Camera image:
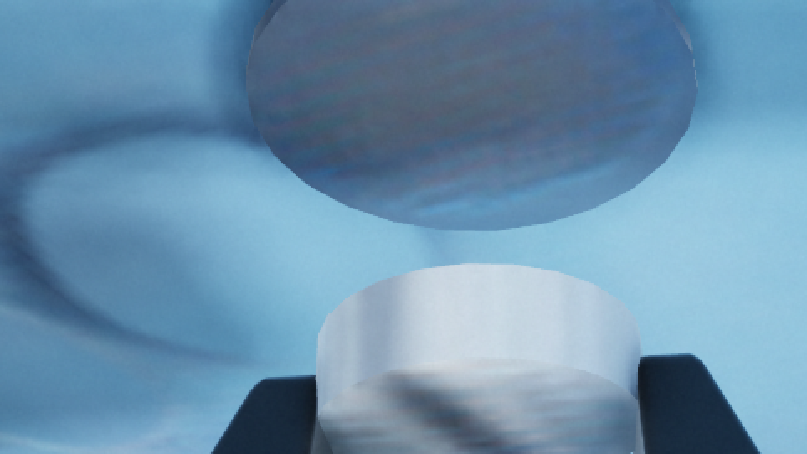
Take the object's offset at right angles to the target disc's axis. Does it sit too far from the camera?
Yes.
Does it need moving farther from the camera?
No.
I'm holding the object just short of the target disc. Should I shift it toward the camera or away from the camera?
I should shift it toward the camera.
